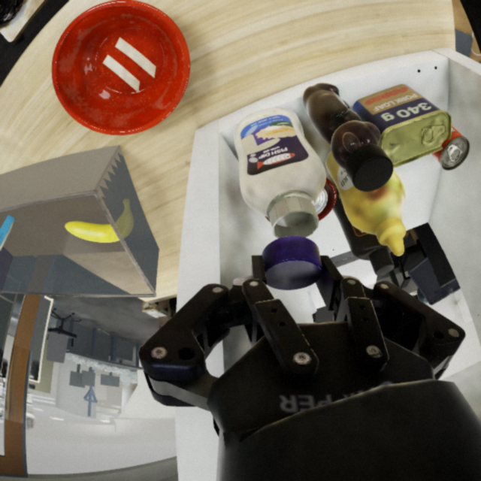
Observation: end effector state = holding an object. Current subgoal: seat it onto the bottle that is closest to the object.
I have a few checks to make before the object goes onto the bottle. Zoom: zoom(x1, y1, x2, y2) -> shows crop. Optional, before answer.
zoom(230, 180, 350, 300)
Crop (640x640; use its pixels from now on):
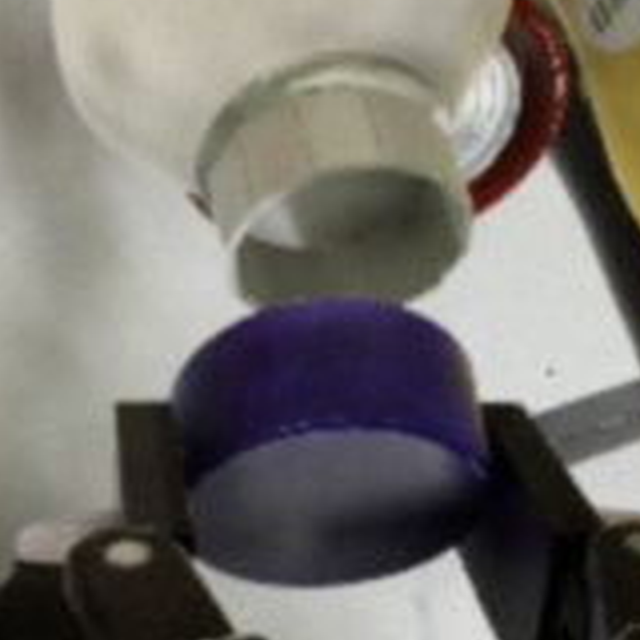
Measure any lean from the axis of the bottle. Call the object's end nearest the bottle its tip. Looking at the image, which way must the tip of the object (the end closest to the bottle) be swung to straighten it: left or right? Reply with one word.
left
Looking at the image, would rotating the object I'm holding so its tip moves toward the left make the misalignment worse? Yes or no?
No
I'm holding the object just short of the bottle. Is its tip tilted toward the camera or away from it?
Away from the camera.
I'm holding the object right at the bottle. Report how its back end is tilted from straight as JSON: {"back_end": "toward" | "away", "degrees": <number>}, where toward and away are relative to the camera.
{"back_end": "toward", "degrees": 4}
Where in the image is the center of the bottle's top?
(350, 250)
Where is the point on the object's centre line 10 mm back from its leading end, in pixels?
(327, 462)
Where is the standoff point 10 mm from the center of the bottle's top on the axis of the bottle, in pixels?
(365, 307)
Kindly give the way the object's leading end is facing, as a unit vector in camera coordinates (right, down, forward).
[0.02, -0.79, 0.62]
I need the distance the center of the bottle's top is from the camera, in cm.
18.4 cm
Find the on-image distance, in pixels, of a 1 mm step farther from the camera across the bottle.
4.3
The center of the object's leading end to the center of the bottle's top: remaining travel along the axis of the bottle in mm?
22.5 mm
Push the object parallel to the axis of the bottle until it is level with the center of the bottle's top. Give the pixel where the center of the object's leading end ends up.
(288, 261)
